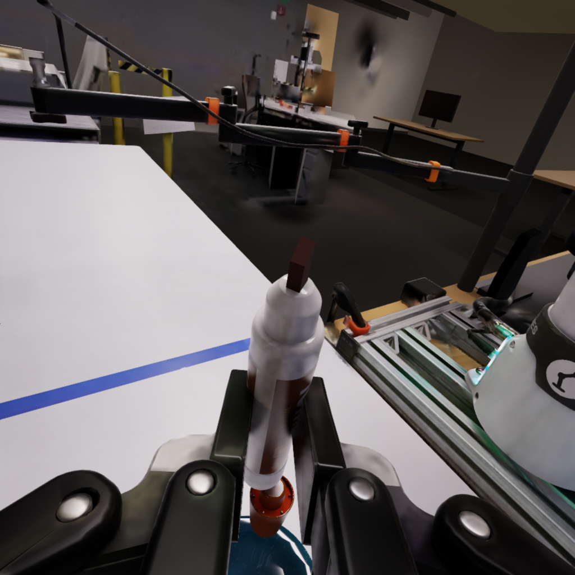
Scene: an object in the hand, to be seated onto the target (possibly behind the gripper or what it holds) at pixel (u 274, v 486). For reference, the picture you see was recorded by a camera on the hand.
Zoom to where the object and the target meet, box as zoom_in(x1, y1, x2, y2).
zoom_in(190, 400, 340, 550)
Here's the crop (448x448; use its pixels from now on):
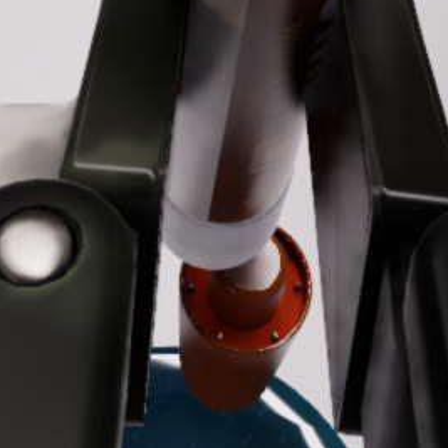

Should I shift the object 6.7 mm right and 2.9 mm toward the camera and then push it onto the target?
No. Swing the object's top 12° away from the camera, pivoting on its lower end. Then make that move, and slide it straight on.

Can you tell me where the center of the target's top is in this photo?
(251,259)

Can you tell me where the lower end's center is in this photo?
(215,197)

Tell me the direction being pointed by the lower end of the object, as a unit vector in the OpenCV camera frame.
[-0.12, 0.71, 0.69]

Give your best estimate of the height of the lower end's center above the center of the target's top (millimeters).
7.4

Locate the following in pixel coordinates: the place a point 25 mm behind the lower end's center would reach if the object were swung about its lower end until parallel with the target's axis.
(239,82)

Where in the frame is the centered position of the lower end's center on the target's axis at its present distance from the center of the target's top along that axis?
(259,230)

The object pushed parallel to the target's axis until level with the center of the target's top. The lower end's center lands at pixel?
(209,227)

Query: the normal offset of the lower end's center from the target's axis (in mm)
7.3
